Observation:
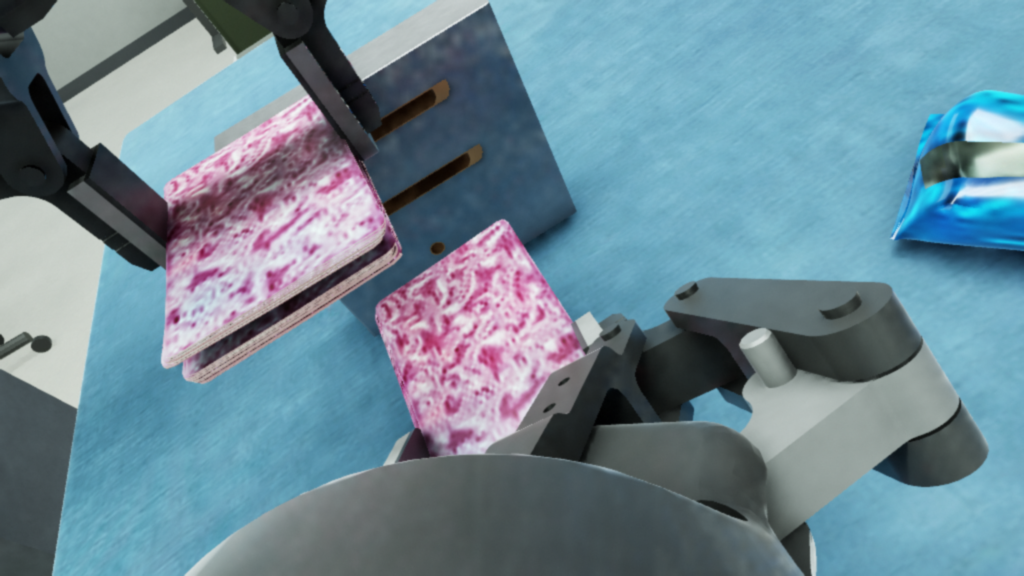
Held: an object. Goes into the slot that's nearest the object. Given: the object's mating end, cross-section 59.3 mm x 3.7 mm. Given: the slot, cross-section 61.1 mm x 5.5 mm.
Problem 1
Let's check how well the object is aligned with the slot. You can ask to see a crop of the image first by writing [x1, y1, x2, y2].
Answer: [240, 60, 630, 450]
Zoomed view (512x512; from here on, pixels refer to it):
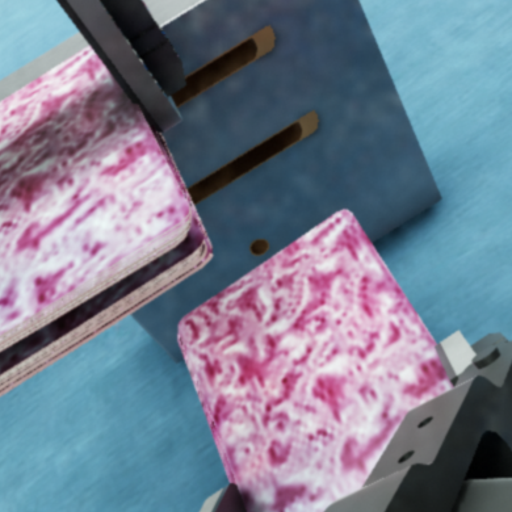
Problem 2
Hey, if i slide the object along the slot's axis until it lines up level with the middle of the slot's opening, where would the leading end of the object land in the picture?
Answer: (228, 207)
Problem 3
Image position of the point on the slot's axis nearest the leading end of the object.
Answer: (245, 243)
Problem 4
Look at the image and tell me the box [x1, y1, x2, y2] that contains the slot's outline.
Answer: [128, 122, 300, 242]
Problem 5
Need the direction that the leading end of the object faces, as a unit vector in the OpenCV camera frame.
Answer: [-0.40, -0.69, 0.60]
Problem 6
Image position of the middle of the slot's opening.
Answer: (214, 182)
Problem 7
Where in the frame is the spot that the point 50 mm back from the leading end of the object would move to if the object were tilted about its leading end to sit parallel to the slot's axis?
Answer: (322, 391)
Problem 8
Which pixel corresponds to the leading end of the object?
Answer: (259, 269)
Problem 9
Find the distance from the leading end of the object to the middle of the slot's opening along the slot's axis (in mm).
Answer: 34 mm
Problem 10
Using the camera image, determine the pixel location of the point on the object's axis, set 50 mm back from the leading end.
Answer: (330, 412)
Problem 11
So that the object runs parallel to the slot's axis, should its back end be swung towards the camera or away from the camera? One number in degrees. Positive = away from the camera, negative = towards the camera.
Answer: -10
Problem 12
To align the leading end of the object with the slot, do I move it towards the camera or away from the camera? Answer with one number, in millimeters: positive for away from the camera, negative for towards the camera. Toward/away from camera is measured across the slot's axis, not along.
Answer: -10
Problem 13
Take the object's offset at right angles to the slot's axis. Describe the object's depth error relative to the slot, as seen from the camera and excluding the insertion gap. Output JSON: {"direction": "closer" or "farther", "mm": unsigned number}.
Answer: {"direction": "farther", "mm": 10}
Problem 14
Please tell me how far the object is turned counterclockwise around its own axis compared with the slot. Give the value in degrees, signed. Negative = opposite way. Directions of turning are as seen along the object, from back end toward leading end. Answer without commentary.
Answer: 5
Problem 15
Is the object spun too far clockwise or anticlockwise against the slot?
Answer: anticlockwise
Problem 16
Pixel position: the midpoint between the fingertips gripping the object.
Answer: (357, 453)
